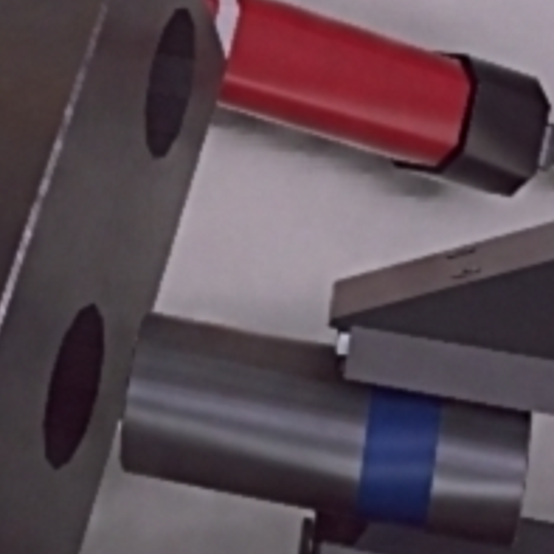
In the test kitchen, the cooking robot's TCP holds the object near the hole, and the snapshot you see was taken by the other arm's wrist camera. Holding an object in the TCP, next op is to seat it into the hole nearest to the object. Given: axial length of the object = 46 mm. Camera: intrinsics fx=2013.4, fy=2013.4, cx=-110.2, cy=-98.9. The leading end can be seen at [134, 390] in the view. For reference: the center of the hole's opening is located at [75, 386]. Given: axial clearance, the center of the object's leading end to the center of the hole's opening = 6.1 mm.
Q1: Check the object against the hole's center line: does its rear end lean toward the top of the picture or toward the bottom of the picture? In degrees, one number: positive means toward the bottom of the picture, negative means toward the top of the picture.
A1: -4
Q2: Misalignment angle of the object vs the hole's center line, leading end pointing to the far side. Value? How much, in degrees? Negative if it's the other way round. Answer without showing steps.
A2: -9
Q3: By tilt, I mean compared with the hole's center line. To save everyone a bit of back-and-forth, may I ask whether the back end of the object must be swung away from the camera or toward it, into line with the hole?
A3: Toward
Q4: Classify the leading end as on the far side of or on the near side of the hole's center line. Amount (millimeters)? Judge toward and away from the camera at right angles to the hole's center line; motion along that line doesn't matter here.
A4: Far side, 4.5 mm
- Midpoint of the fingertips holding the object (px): [343, 432]
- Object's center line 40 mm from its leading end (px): [468, 455]
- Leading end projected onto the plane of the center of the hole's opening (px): [87, 378]
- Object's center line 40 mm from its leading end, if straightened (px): [463, 476]
